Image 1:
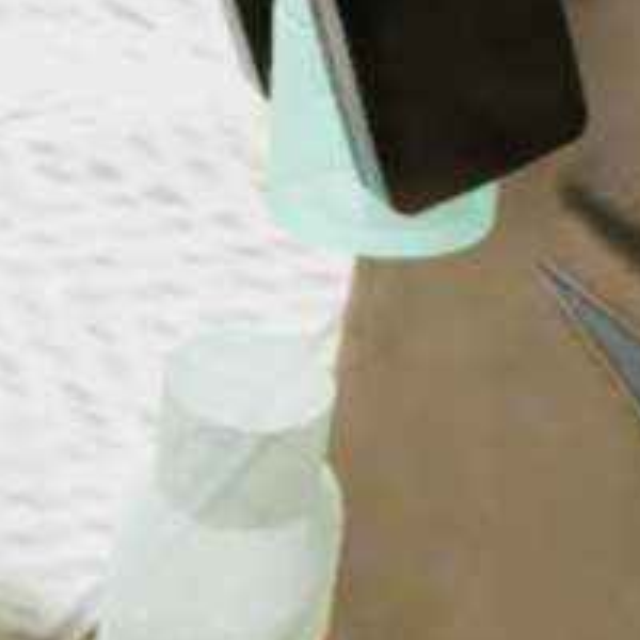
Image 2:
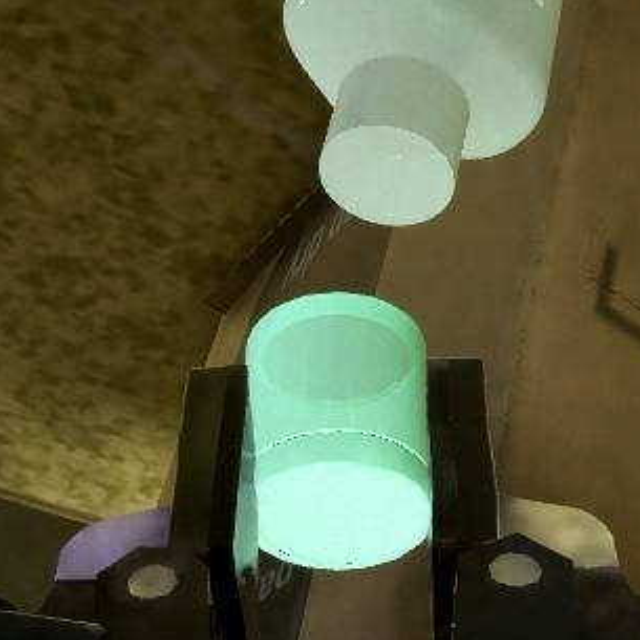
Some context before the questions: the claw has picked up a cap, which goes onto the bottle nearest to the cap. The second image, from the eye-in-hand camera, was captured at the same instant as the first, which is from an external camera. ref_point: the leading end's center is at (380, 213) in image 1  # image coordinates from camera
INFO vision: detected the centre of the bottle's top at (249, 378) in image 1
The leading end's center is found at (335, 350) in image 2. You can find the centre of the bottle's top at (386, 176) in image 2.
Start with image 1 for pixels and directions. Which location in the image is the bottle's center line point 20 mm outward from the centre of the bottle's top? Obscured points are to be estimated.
(270, 214)

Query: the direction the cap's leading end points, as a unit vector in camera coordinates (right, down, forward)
[-0.11, 0.84, 0.54]

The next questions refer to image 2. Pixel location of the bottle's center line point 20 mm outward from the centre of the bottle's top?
(357, 292)

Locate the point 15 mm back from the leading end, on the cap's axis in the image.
(336, 446)

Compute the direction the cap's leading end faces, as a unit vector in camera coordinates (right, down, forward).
[0.02, -0.80, 0.60]

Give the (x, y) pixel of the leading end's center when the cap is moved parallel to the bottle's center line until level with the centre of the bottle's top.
(365, 232)

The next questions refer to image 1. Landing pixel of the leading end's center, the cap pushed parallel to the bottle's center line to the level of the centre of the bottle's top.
(354, 381)

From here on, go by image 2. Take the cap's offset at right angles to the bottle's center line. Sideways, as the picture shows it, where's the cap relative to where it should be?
Too far left

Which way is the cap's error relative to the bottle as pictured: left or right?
Left

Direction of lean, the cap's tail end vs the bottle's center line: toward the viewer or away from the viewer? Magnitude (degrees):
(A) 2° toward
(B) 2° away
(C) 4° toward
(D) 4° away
A

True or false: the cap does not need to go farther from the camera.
True

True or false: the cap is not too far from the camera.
False

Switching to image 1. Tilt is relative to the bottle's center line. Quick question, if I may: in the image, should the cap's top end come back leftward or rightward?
It should come back 5° rightward.

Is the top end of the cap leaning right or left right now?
Left

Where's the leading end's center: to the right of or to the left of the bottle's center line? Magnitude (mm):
10.7 mm right
